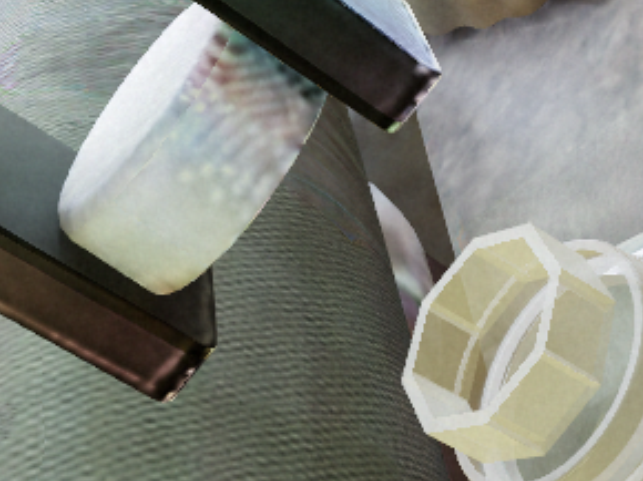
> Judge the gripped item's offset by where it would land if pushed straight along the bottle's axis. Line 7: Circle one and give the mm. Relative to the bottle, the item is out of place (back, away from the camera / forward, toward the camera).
Back, away from the camera, 5.7 mm
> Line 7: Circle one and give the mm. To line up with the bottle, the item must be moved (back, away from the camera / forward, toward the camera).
Forward, toward the camera, 5.7 mm
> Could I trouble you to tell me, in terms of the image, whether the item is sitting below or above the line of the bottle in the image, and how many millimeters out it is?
Above, 2.1 mm
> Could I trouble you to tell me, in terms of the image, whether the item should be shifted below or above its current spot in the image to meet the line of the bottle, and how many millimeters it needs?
Below, 2.1 mm
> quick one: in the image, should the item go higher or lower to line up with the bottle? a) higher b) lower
b
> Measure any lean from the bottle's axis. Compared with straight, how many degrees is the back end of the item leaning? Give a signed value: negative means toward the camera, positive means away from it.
+9°
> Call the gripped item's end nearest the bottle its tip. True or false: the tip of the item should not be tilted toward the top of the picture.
False
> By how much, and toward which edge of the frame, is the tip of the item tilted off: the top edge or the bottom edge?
3° toward the bottom edge
